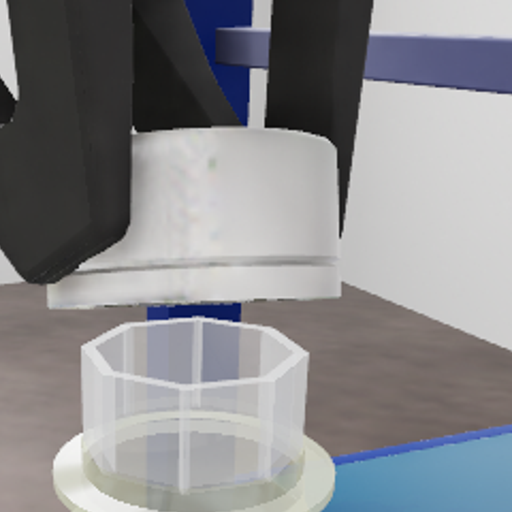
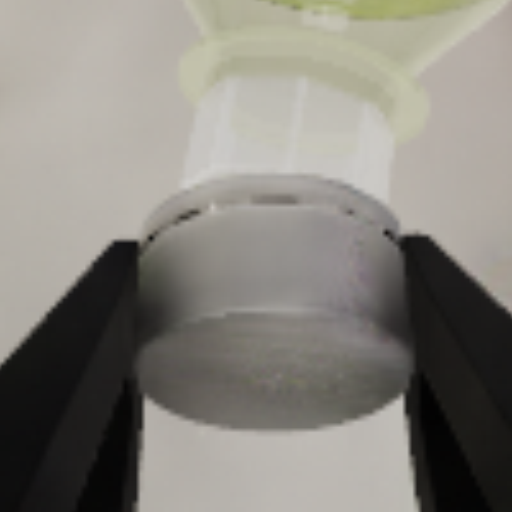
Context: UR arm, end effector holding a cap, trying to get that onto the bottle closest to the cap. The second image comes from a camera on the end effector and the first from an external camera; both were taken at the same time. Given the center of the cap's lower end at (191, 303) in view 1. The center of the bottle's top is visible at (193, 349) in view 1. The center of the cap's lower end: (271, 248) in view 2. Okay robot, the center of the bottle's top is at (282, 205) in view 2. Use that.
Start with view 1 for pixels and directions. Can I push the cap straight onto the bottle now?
No. Tilt the cap's back end 3° to the right and 17° toward the viewer, pivoting on its leading end. Then push it straight on.
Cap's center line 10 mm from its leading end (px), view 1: (189, 209)
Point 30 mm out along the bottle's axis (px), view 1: (199, 61)
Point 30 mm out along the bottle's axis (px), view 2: (236, 476)
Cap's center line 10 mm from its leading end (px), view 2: (272, 328)
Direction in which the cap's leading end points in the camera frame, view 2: [0.00, -0.71, 0.70]
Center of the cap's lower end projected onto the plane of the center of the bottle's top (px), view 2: (278, 204)
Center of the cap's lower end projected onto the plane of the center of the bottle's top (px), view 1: (190, 350)
